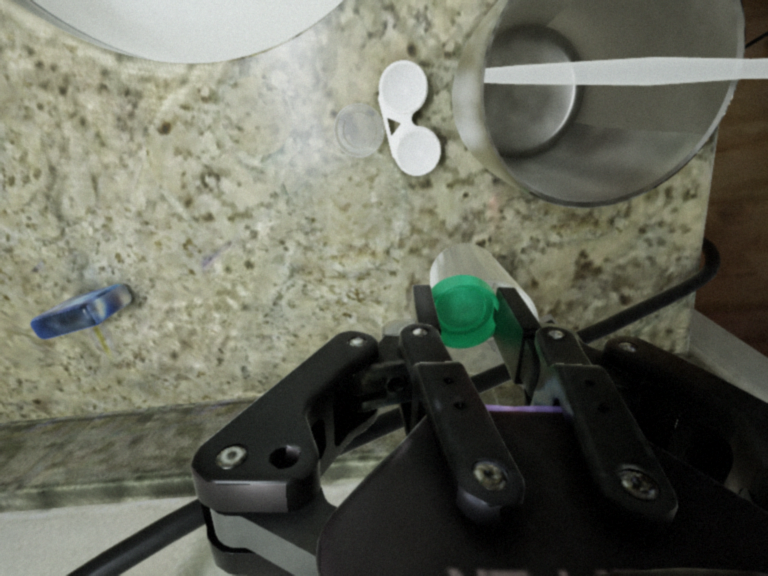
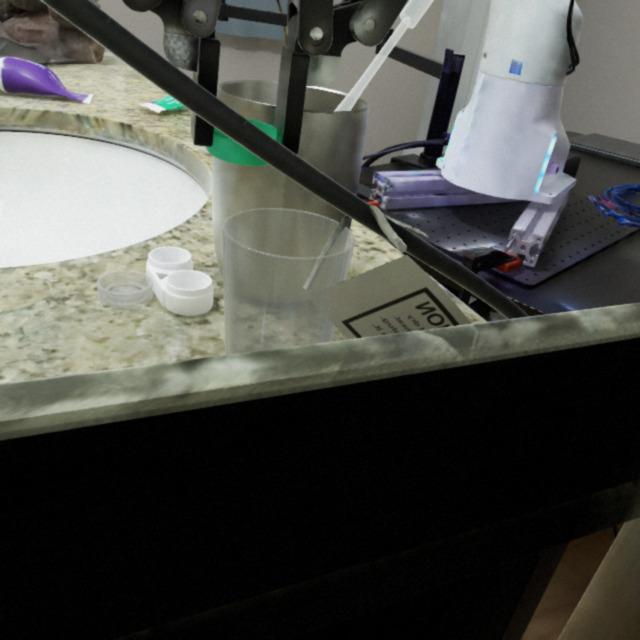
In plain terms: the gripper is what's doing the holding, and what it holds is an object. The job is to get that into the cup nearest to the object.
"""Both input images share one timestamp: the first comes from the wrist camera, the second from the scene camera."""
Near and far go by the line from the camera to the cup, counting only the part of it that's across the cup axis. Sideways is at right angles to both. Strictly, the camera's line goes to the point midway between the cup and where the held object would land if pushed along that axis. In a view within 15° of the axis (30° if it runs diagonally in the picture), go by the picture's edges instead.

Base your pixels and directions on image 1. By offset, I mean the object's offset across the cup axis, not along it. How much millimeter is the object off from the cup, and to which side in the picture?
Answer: 7 mm to the left
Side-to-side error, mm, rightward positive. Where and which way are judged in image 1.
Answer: -7 mm
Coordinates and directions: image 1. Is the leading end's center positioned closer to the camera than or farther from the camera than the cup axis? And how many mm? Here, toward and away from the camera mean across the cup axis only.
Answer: 28 mm closer
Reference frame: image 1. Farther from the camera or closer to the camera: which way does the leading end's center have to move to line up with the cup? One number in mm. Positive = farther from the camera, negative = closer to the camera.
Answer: 28
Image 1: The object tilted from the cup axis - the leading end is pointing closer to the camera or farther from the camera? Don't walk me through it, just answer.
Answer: closer
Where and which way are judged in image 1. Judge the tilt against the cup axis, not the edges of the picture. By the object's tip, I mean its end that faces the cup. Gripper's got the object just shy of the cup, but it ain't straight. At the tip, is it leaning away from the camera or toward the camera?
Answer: Toward
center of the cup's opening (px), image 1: (484, 329)
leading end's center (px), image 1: (459, 306)
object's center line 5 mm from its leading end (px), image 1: (461, 312)
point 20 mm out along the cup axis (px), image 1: (492, 351)
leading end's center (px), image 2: (243, 152)
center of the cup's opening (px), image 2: (289, 230)
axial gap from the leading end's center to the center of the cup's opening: 24 mm
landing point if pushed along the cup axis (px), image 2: (240, 209)
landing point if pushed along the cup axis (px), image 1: (453, 284)
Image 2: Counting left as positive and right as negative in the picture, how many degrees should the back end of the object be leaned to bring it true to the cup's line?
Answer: 2°
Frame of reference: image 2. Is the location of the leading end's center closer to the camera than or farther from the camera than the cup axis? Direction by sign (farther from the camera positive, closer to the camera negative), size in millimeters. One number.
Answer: 20
